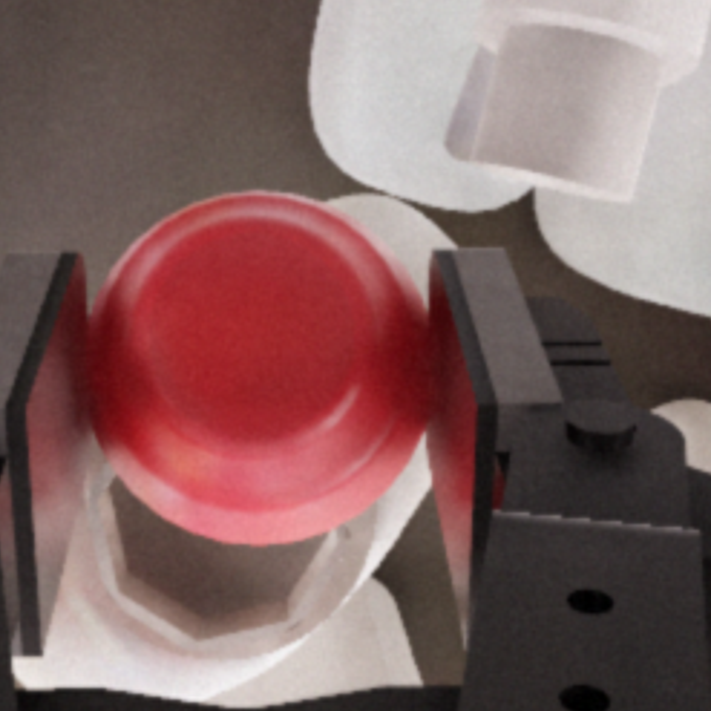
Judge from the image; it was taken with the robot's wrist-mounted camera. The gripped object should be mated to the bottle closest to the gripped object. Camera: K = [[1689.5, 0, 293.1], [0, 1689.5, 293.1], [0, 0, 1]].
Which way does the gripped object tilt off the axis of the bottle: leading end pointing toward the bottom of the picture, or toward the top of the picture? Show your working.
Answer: Leading end at (259, 366)
20 mm back along its center line: (254, 344)
If it were straight, that would be at (257, 383)
The difference has a component of 38.8 px toward the top of the picture
At about 11.42 px/mm, that's 38.8 / 11.42 = 3.4 mm
Its back end leans asin(3.4 / 20) = 10° that way, so its leading end points toward the bottom of the picture
Answer: down

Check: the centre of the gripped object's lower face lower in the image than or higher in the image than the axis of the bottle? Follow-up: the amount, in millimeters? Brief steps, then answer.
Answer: Leading end at (259, 366), bottle at (217, 520)
Gap along the axis ≈ 10.8 mm
Pushed straight on, it lands at (260, 358)
Its miss has a component of 161.8 px toward the top of the picture
Scale that way ≈ 9.43 px/mm
Offset = 161.8 / 9.43 = 17.2 mm
Answer: 17.2 mm higher

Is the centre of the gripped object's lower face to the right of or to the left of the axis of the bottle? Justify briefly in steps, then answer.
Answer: Leading end at (259, 366), bottle at (217, 520)
Gap along the axis ≈ 10.8 mm
Pushed straight on, it lands at (260, 358)
Its miss has a component of 42.5 px to the right
Scale that way ≈ 9.46 px/mm
Offset = 42.5 / 9.46 = 4.5 mm
Answer: right

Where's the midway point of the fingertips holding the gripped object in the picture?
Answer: (257, 369)

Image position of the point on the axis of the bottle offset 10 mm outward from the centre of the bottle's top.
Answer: (214, 537)

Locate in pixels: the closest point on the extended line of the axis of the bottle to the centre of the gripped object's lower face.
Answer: (214, 538)
